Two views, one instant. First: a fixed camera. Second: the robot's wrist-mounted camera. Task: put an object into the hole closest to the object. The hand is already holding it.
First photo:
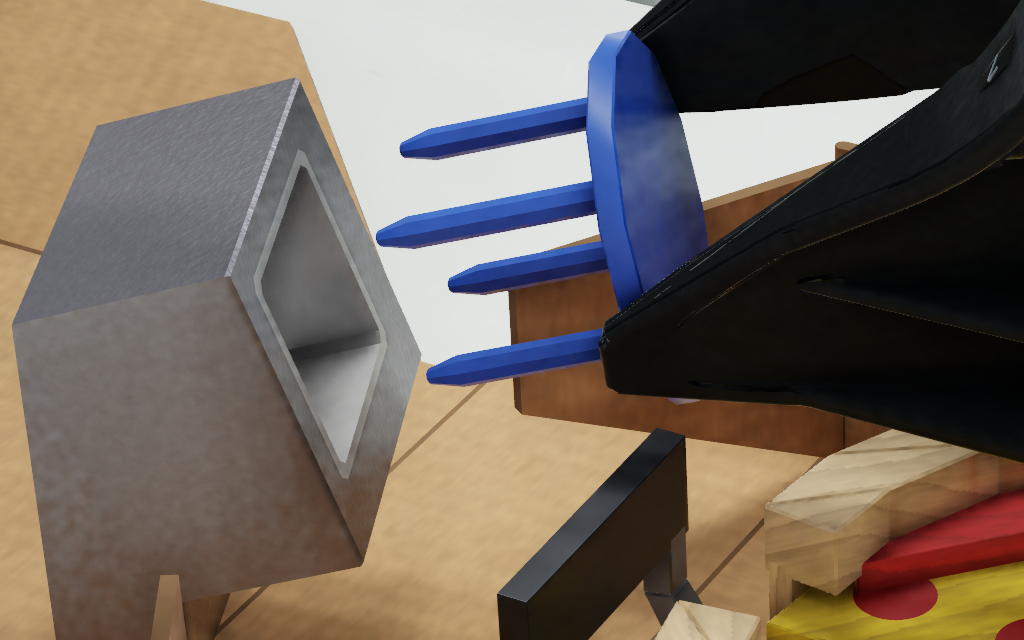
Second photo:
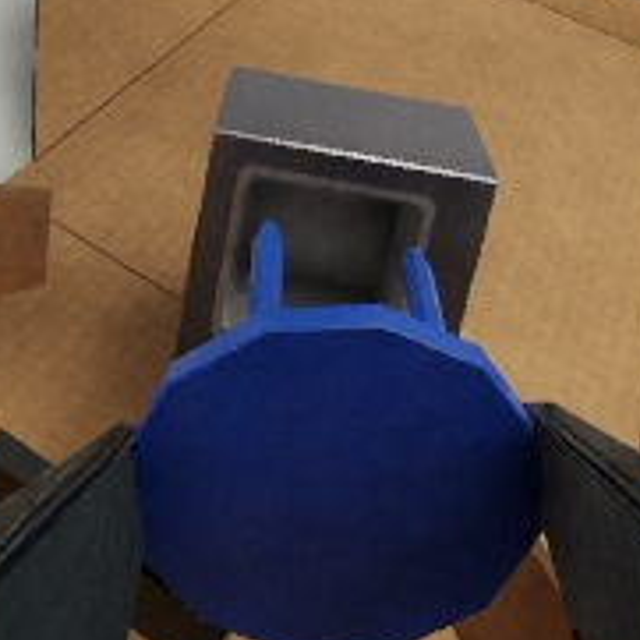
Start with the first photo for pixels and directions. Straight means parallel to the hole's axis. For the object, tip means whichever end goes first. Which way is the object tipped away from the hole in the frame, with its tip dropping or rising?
rising
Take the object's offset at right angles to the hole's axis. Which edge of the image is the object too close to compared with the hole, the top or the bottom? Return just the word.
top
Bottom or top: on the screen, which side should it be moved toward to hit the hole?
bottom
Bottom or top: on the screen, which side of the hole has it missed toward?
top
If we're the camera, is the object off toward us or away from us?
toward us
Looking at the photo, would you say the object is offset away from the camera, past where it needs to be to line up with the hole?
No
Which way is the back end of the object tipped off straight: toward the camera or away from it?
The back end is tipped away from the camera.
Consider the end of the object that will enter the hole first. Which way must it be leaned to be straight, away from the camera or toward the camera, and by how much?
Away from the camera, 3°
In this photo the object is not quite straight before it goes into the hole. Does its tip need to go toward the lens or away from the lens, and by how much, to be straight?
Away from the lens, 3°
